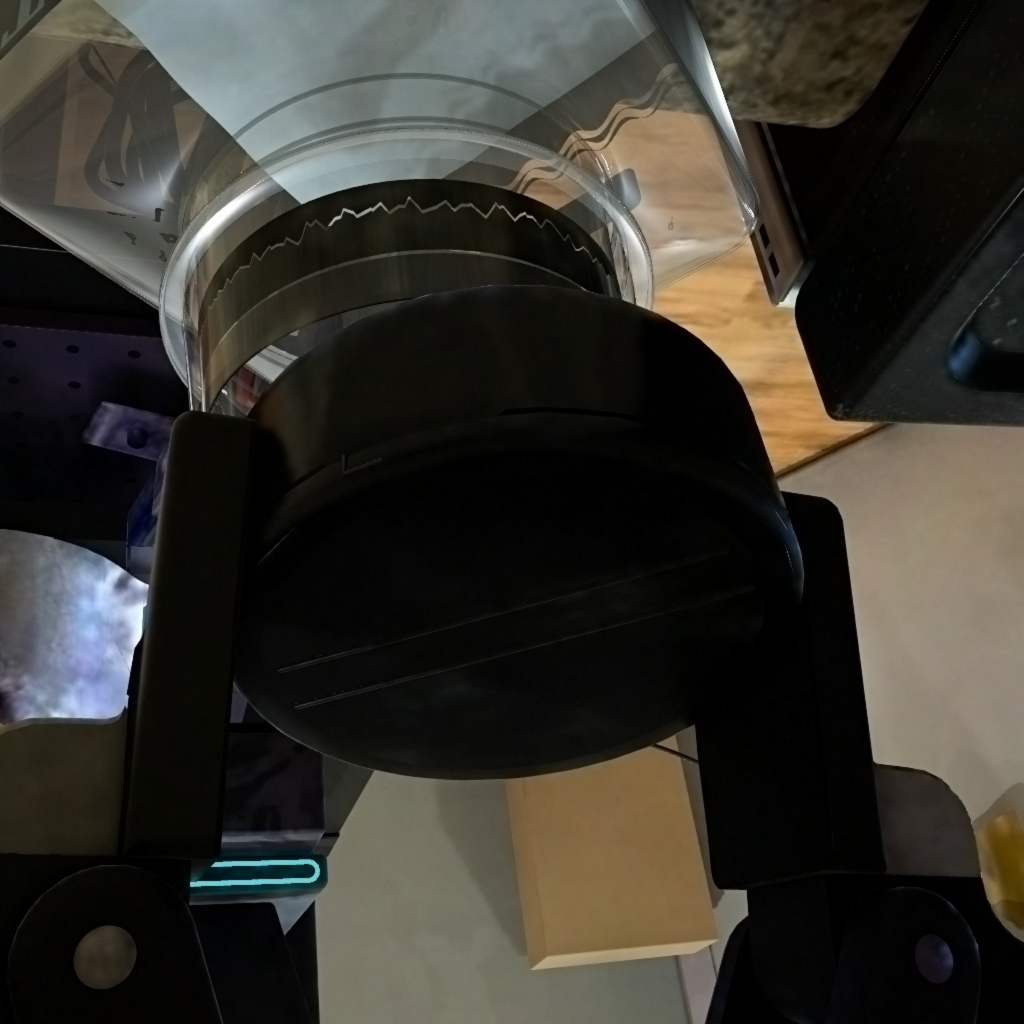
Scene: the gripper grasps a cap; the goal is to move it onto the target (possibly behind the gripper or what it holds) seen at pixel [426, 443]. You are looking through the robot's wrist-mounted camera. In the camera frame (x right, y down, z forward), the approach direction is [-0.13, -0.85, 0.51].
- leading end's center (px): (497, 492)
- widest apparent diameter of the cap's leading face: 529 px
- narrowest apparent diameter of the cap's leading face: 357 px
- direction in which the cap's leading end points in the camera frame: [-0.10, -0.75, 0.65]
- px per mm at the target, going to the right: 9.3
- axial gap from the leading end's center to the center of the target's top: 7 mm
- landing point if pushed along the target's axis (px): (489, 438)

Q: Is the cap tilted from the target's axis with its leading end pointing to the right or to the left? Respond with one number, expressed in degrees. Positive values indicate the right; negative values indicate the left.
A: 1

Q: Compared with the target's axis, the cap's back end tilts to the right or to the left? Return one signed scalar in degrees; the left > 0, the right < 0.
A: 1

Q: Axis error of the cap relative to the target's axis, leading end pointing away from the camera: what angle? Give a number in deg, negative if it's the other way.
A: 10

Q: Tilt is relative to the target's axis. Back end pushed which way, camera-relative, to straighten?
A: Away from the camera.

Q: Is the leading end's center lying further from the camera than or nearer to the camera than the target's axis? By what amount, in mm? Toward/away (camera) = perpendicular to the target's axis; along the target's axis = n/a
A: 1 mm further

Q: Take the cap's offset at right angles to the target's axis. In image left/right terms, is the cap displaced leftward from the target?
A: No

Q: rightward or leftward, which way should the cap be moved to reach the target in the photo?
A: leftward
